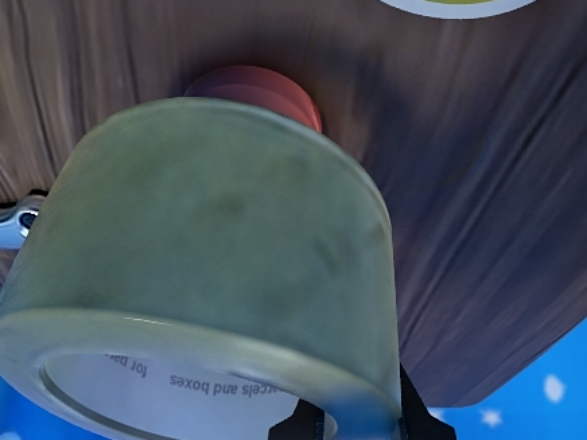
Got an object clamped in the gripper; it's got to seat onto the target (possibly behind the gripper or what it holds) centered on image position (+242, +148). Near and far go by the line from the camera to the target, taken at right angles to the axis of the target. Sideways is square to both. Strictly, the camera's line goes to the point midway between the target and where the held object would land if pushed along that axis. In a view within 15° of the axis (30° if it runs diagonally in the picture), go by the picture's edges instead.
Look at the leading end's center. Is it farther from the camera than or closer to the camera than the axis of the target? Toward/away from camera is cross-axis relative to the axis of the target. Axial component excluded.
Closer
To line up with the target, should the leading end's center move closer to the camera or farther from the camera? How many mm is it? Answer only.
Farther, 12.4 mm
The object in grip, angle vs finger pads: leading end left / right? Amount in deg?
0 degrees
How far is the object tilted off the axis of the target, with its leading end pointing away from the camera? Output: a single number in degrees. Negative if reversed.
+2
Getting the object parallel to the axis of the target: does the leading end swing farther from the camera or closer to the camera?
Closer
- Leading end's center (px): (220, 237)
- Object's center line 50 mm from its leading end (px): (193, 373)
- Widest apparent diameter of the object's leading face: 333 px
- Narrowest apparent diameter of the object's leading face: 219 px
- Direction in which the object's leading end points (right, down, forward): [0.01, -0.77, 0.64]
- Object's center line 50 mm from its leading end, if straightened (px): (191, 375)
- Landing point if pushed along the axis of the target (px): (249, 128)
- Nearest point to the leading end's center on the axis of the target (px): (215, 256)
